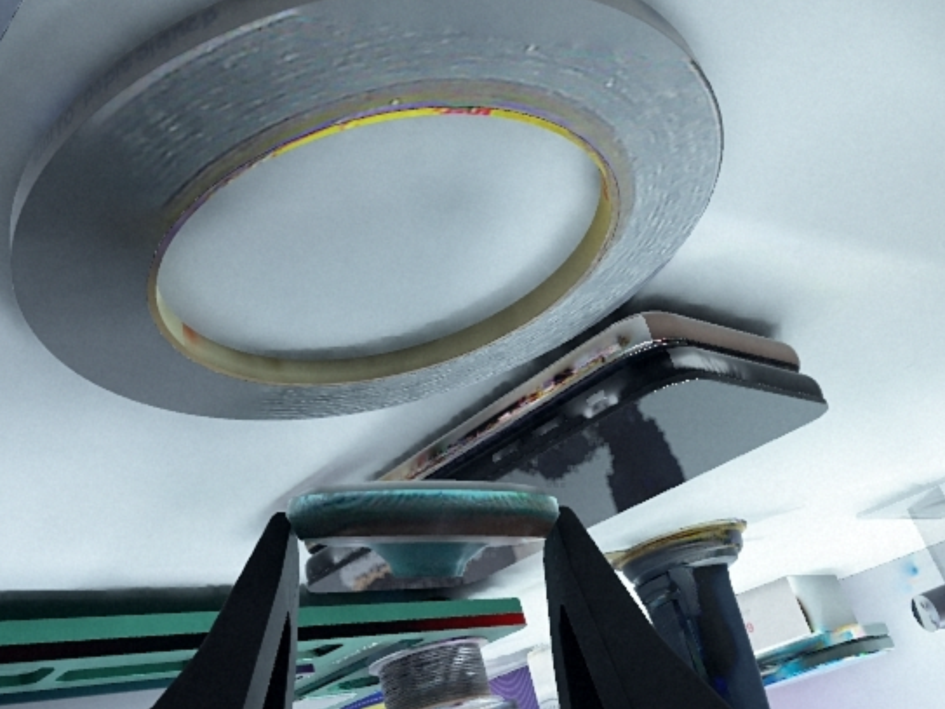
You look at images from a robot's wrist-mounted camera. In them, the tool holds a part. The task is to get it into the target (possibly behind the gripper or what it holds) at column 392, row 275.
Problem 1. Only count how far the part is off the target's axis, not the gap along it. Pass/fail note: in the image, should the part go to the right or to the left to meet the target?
To the right

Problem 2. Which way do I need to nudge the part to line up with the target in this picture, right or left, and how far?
Right, 4 mm

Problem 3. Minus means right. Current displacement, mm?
4 mm

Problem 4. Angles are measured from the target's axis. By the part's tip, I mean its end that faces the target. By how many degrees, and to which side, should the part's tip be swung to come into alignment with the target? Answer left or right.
14 degrees, left

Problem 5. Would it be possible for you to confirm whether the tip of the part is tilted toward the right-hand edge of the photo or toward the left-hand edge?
It is tilted toward the right-hand edge.

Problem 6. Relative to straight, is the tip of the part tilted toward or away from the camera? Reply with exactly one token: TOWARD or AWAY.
TOWARD

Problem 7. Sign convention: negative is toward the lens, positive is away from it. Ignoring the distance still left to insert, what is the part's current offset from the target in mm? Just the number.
9

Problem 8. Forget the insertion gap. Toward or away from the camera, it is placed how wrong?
Too far away from the camera
